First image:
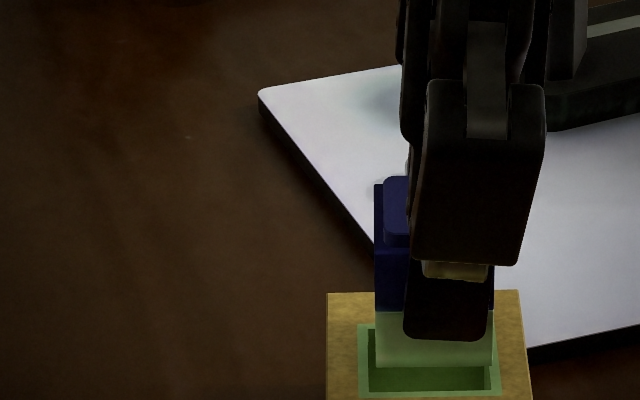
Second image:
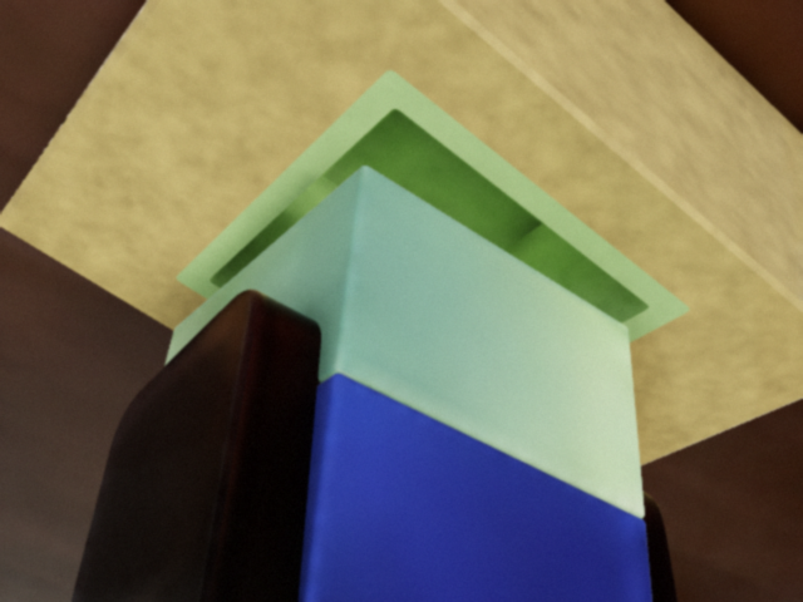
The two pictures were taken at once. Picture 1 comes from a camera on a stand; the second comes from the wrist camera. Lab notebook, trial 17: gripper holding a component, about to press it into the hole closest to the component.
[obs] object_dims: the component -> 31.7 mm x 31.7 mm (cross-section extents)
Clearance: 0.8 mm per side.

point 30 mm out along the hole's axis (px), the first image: x=427, y=264
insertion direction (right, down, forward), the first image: [0.02, 0.88, 0.47]
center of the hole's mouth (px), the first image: x=427, y=358
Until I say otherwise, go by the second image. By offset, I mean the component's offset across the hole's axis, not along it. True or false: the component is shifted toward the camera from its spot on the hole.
True
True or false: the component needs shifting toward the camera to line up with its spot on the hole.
False
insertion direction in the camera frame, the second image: [0.18, -0.73, 0.66]
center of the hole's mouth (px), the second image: x=419, y=293
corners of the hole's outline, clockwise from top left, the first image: x=367, y=328, x=484, y=326, x=491, y=390, x=368, y=392
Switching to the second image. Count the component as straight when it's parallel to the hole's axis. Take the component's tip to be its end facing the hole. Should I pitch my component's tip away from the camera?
Yes.
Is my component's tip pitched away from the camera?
No.
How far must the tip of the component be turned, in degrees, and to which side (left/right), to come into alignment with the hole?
7 degrees, right
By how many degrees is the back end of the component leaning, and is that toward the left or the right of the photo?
7°, toward the right.
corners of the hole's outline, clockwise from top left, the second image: x=208, y=280, x=395, y=106, x=650, y=307, x=436, y=425
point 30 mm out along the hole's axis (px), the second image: x=360, y=551
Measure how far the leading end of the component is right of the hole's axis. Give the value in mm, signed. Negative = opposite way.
-2
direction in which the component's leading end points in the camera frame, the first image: [0.03, 0.81, 0.59]
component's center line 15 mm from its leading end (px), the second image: x=382, y=464
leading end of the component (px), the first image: x=432, y=330
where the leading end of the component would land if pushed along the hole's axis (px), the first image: x=433, y=353
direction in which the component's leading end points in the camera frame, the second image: [0.07, -0.80, 0.60]
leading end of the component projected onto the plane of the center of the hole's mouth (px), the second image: x=408, y=272
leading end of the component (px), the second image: x=394, y=326
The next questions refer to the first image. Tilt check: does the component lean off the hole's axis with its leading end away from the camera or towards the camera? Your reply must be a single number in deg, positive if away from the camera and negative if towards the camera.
8
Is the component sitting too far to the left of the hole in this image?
No
